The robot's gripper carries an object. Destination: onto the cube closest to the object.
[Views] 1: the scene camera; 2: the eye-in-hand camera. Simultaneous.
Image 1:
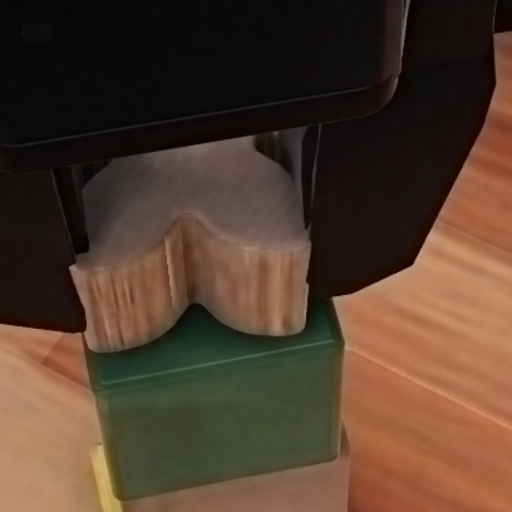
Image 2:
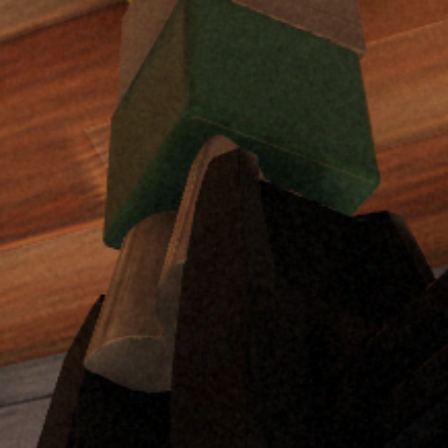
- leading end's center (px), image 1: [189, 245]
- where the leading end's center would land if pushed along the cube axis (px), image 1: [191, 263]

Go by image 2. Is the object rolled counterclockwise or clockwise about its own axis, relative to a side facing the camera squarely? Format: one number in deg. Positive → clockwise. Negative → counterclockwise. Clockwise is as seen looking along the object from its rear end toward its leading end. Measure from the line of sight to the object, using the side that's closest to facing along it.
26
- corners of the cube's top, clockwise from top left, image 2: [188, 109], [386, 182], [277, 306], [98, 248]

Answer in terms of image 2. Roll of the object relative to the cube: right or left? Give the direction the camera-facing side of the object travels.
right
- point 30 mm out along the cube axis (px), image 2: [244, 397]
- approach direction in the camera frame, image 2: [0.04, -0.75, 0.66]
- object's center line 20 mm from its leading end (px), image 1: [183, 167]
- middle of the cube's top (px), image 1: [195, 262]

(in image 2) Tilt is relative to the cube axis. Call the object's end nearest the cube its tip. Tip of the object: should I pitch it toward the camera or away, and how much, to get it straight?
Toward, 7°

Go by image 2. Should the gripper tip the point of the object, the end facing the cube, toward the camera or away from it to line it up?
Toward the camera
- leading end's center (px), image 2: [239, 234]

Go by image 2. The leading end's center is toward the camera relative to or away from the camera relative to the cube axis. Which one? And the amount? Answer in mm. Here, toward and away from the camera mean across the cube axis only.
toward, 0.4 mm
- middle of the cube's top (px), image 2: [237, 217]

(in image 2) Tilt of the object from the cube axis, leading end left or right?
right
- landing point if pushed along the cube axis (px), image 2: [238, 214]

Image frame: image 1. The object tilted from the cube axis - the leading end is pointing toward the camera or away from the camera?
away
